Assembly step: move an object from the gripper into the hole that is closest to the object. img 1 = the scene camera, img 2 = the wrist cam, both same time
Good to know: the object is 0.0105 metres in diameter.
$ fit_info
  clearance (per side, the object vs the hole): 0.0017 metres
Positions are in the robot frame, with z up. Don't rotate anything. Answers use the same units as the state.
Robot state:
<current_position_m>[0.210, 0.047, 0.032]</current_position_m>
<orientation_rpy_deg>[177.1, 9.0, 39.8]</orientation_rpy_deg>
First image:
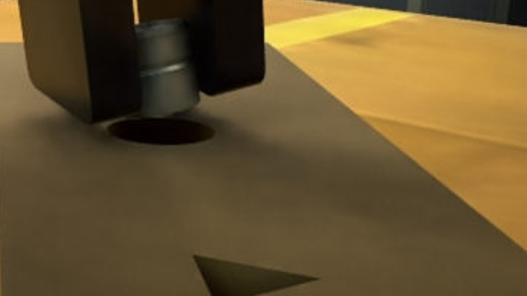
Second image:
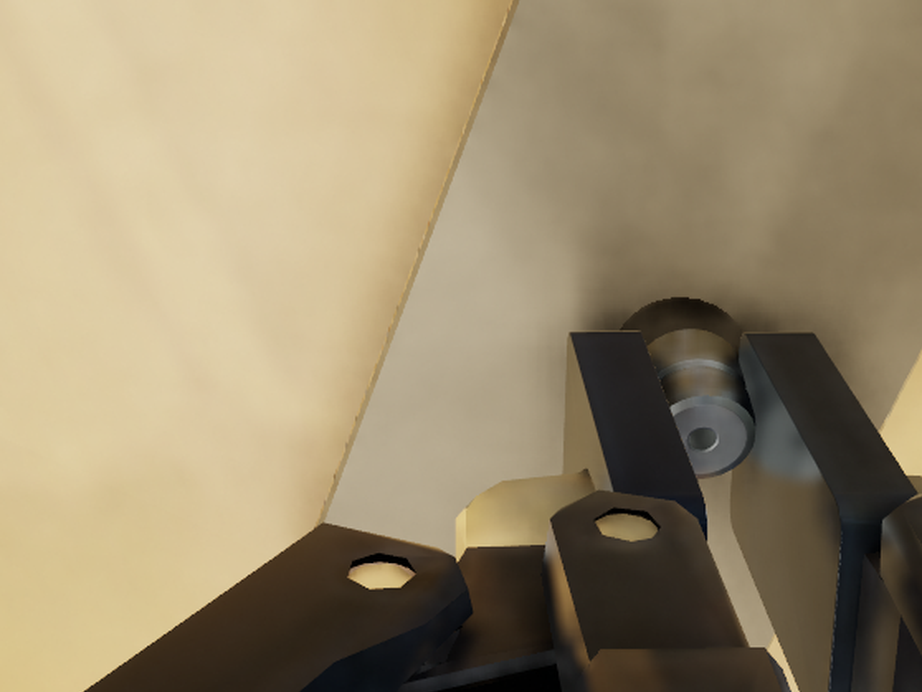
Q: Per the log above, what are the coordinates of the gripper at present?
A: [0.210, 0.047, 0.032]

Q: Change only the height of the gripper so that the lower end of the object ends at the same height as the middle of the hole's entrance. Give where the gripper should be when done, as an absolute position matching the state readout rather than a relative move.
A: [0.210, 0.047, 0.029]
